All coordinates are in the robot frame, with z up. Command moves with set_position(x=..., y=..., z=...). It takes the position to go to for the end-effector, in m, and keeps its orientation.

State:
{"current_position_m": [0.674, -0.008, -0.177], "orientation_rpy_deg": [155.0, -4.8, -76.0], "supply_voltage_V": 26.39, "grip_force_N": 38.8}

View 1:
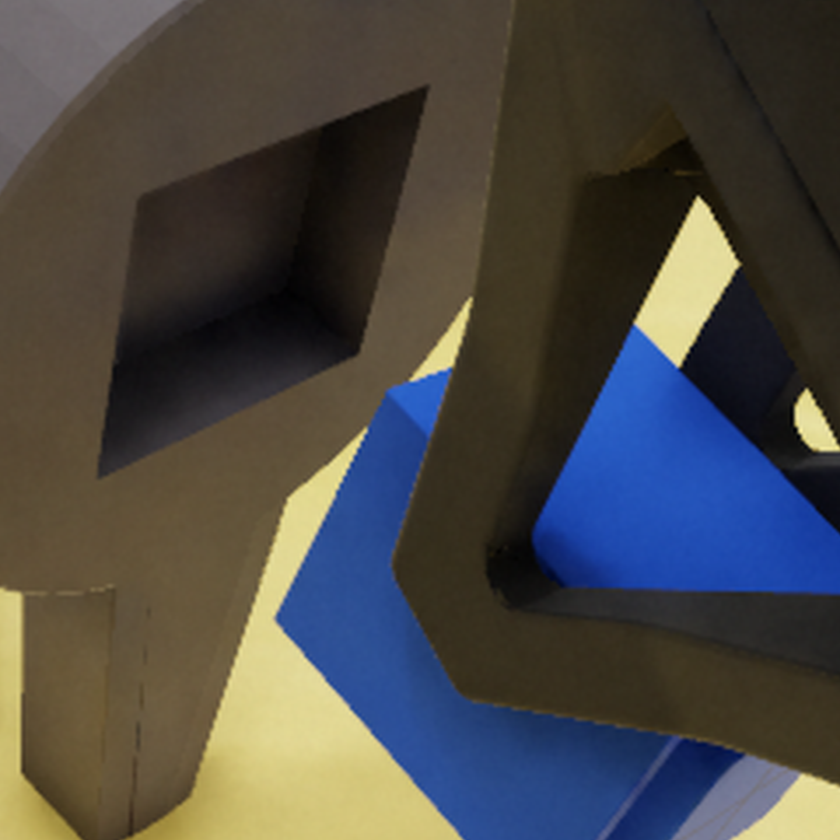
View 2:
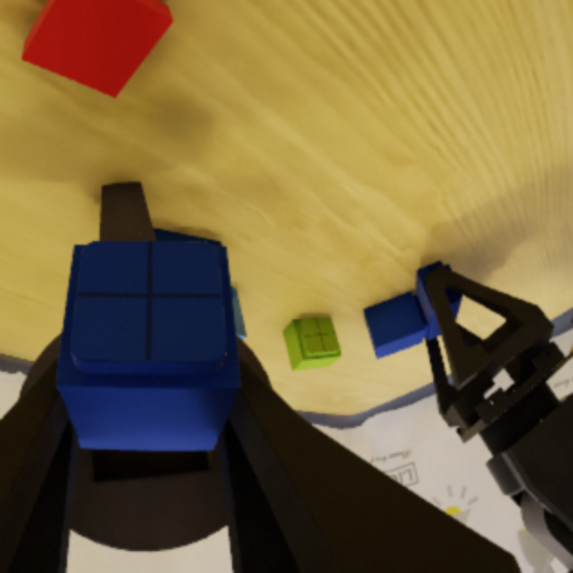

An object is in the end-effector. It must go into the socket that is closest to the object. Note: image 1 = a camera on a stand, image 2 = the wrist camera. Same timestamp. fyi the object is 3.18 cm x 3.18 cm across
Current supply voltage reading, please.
26.39 V
